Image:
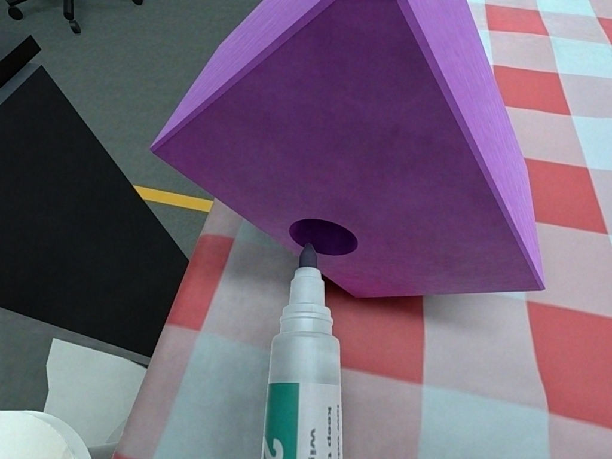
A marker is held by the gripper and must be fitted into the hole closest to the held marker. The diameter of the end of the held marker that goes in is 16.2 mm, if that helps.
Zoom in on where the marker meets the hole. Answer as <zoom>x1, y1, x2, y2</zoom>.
<zoom>100, 89, 470, 459</zoom>
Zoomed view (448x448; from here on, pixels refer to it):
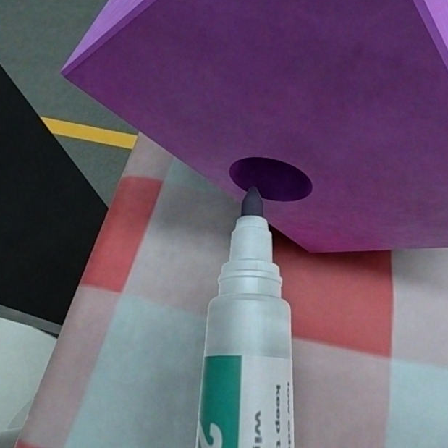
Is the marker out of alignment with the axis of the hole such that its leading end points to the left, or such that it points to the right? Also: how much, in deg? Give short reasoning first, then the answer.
Leading end at [253, 187]
30 mm back along its center line: [248, 324]
If it were straight, that would be at [217, 319]
The difference has a component of 31.3 px to the right
At about 5.15 px/mm, that's 31.3 / 5.15 = 6.1 mm
Its back end leans asin(6.1 / 30) = 12° that way, so its leading end points to the left
=> left, 12°
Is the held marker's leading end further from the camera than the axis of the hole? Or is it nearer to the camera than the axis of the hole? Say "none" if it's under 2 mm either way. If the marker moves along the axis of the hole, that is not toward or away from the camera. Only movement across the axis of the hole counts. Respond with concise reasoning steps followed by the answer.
Leading end at [253, 187], hole at [270, 181]
Gap along the axis ≈ 2.8 mm
Pushed straight in, it lands at [255, 177]
Its miss has a component of 0.4 px nearer to the camera
Scale that way ≈ 2.0 px/mm
Offset = 0.4 / 2.0 = 0.2 mm
=> none
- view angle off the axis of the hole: 62°
